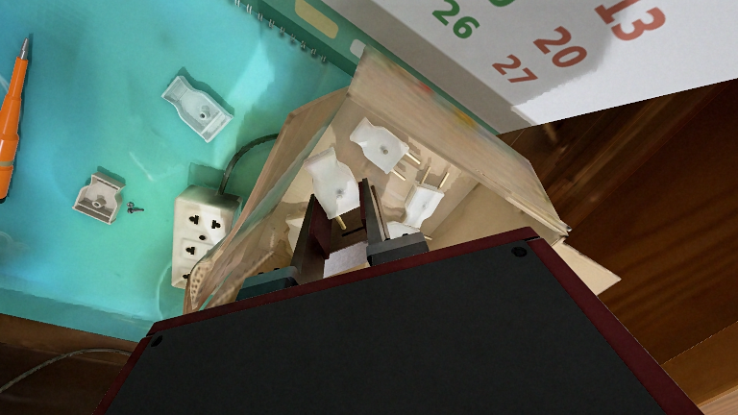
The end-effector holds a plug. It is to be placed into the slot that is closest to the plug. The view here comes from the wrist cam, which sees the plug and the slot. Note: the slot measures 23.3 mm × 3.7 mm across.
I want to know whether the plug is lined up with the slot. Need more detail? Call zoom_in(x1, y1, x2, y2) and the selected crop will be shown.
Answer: zoom_in(290, 130, 430, 270)
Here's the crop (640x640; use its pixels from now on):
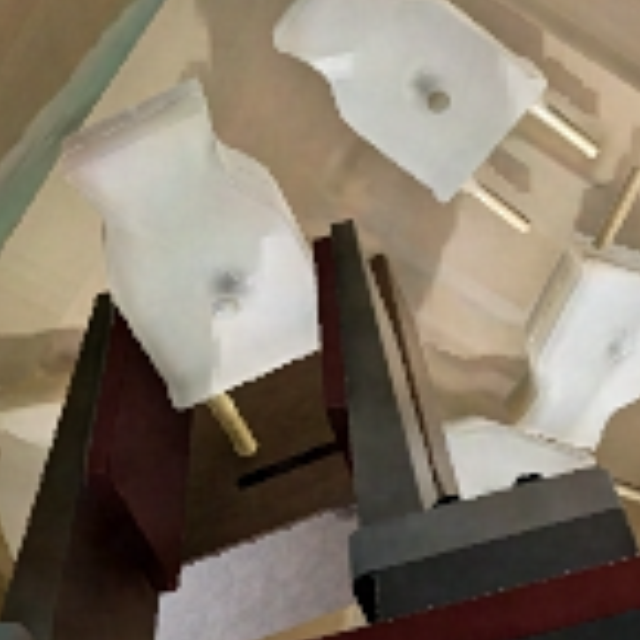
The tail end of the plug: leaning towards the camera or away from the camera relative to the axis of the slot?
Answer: towards
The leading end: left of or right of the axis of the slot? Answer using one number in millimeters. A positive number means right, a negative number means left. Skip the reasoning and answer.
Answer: 2.5
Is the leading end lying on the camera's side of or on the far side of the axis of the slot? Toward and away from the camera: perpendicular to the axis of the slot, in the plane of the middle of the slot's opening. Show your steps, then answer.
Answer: Leading end at (302, 425), slot at (302, 459)
Gap along the axis ≈ 1.3 mm
Pushed straight in, it lands at (306, 432)
Its miss has a component of 22.4 px away from the camera
Scale that way ≈ 3.26 px/mm
Offset = 22.4 / 3.26 = 6.9 mm
Answer: far side
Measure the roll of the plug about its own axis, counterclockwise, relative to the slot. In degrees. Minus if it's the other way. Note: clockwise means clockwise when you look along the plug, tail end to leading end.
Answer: 5
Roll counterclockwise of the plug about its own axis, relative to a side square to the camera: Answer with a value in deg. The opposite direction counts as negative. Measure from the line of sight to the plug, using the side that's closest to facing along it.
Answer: -9
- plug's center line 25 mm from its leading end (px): (238, 316)
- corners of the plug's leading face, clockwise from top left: (238, 447), (363, 392), (367, 403), (241, 459)
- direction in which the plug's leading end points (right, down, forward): [0.35, 0.70, 0.62]
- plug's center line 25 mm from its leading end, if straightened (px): (237, 302)
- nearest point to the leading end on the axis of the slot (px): (299, 452)
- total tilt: 10 degrees
